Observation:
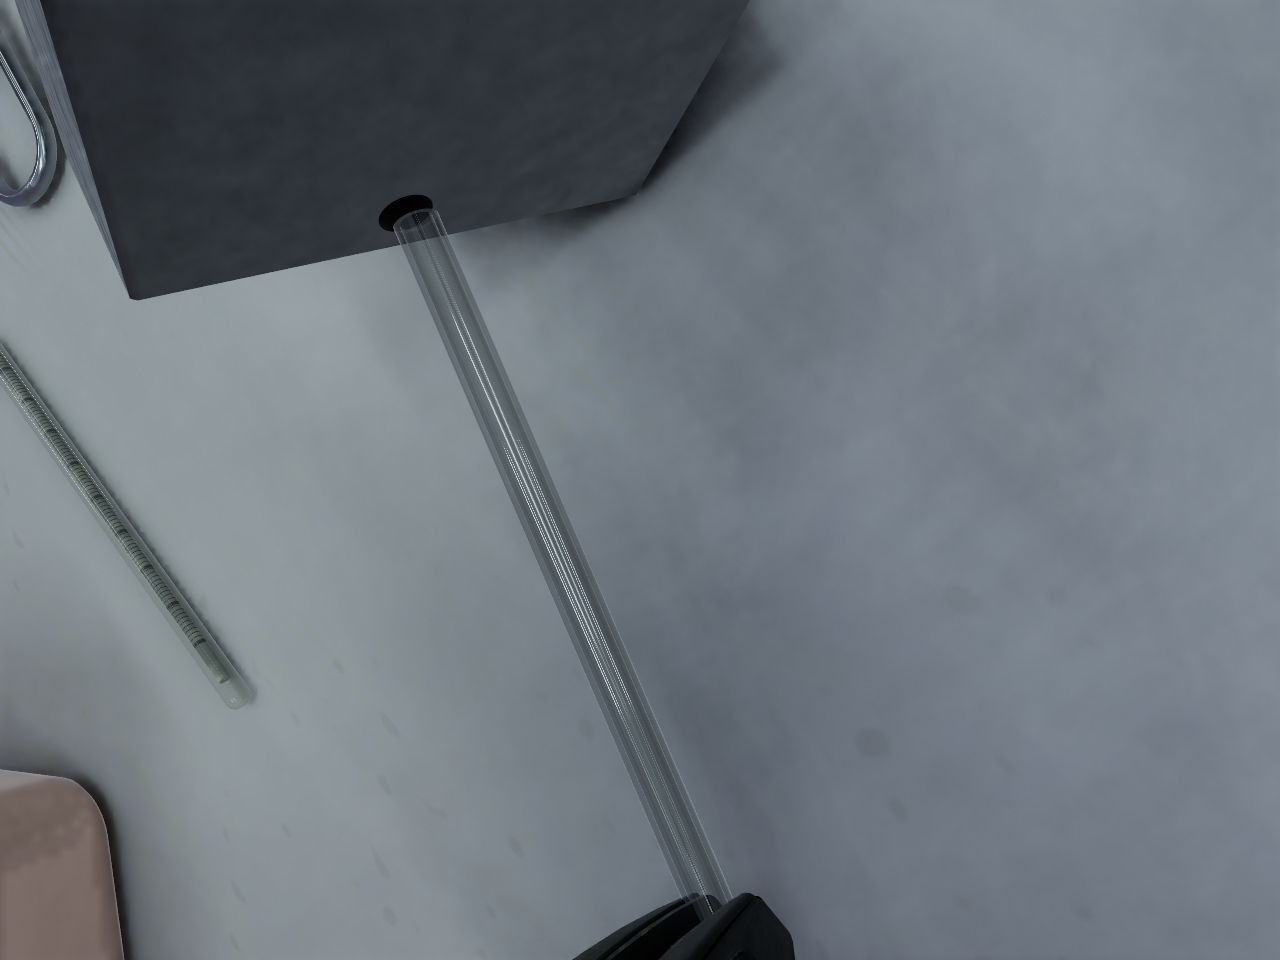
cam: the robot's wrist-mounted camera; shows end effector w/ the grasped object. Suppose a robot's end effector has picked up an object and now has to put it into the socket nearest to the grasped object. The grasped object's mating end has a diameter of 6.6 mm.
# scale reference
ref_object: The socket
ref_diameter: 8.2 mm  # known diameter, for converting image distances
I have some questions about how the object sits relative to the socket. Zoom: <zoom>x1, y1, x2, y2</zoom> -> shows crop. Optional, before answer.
<zoom>330, 140, 610, 420</zoom>
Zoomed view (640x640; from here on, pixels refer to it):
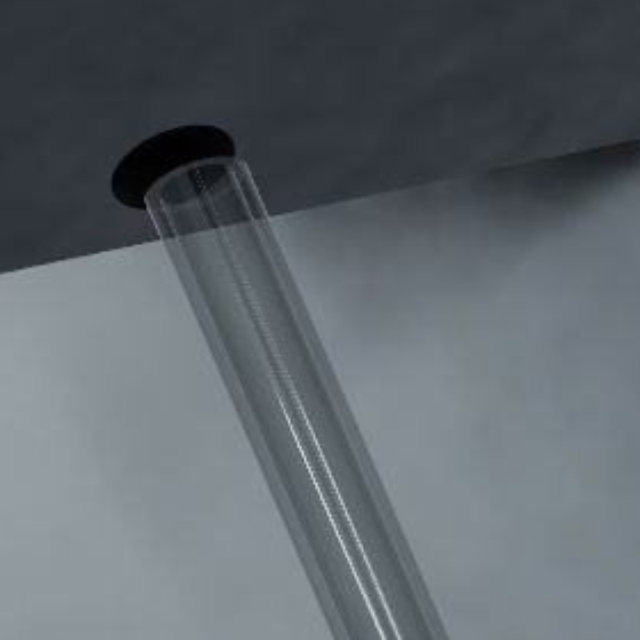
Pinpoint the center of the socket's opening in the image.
[173, 168]
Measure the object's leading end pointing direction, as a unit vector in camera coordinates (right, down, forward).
[-0.40, -0.92, 0.02]
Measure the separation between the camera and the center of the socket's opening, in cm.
12.7 cm
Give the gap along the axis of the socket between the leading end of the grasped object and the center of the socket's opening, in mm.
2.7
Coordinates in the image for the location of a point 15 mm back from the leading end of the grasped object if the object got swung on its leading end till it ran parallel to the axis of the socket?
[301, 390]
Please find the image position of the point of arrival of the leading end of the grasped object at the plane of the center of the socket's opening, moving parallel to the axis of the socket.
[177, 148]
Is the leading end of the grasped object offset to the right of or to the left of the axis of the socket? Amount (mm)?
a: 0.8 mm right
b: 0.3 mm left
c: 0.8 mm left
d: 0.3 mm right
a
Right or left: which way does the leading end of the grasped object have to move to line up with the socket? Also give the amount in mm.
0.8 mm left
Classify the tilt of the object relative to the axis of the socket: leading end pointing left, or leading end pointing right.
Right
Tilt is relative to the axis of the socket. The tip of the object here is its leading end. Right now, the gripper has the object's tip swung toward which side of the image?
Right
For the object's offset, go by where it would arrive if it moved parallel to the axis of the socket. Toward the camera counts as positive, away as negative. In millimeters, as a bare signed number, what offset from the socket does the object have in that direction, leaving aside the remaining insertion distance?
1.8
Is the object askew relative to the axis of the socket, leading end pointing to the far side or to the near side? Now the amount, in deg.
8° to the near side
